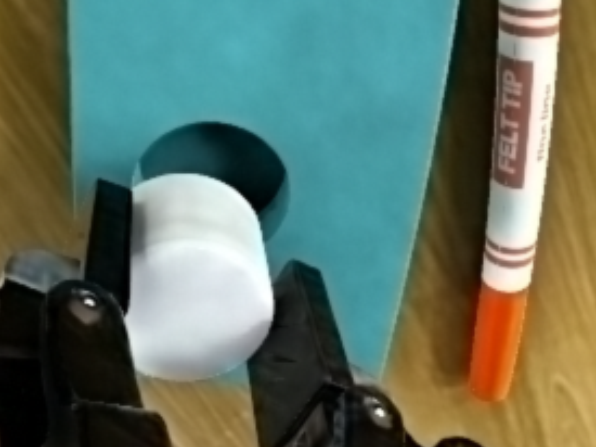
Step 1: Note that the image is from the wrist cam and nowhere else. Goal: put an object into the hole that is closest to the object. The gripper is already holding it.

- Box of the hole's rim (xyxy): [131, 121, 289, 260]
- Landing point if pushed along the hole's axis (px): (186, 206)
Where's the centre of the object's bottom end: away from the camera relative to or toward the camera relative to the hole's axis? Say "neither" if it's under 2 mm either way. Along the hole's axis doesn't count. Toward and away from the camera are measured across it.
Away
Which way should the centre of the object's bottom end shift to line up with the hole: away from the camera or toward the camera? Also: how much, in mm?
Toward, 4 mm
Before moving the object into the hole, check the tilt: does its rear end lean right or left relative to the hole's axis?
Right
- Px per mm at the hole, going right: 4.4
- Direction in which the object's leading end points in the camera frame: [-0.01, -0.51, 0.86]
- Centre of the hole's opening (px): (210, 194)
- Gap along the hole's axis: 16 mm
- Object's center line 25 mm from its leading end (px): (185, 317)
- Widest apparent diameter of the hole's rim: 159 px
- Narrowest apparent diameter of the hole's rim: 138 px
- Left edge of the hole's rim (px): (131, 187)
